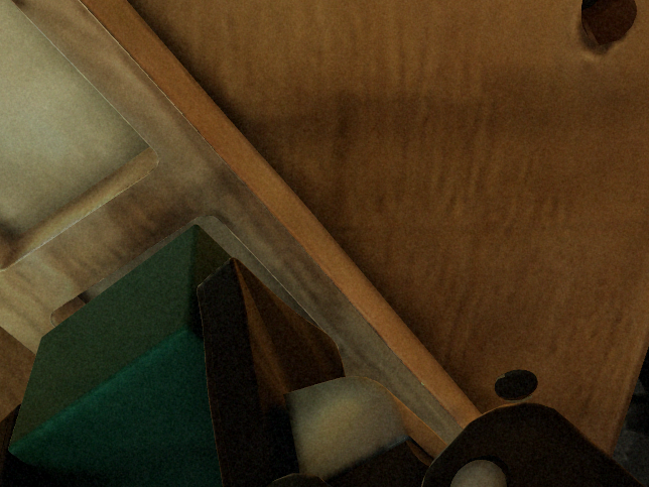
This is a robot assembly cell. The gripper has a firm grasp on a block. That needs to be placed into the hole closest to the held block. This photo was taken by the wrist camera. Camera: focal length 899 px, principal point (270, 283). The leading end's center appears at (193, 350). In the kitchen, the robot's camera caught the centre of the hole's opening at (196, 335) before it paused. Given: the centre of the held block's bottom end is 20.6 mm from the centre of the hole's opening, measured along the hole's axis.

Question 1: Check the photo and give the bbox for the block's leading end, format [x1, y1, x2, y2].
[39, 219, 343, 457]
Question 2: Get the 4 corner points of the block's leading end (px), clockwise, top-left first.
(39, 336), (196, 219), (343, 363), (191, 457)
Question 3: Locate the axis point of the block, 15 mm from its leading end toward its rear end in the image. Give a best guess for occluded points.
(187, 418)
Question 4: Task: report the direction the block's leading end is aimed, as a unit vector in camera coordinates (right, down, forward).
[-0.01, -0.57, 0.82]
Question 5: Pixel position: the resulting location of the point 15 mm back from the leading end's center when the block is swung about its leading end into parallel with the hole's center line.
(187, 421)
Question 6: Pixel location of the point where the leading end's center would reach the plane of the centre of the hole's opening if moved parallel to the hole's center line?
(200, 270)
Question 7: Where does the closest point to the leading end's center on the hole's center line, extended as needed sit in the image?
(190, 417)
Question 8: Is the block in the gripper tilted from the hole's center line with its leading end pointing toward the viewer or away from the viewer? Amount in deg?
2 degrees away
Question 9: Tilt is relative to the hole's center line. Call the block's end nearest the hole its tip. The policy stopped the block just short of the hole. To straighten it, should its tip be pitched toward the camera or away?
Its tip should be pitched toward the camera.
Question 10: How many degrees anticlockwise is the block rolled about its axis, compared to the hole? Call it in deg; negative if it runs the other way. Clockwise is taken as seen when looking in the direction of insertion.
3
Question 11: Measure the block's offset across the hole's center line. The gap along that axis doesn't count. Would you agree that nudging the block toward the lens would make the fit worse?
Yes
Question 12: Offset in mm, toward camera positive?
14.7 mm
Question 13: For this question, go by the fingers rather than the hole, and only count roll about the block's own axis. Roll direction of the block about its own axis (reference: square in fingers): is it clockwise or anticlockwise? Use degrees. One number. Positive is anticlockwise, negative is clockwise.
1
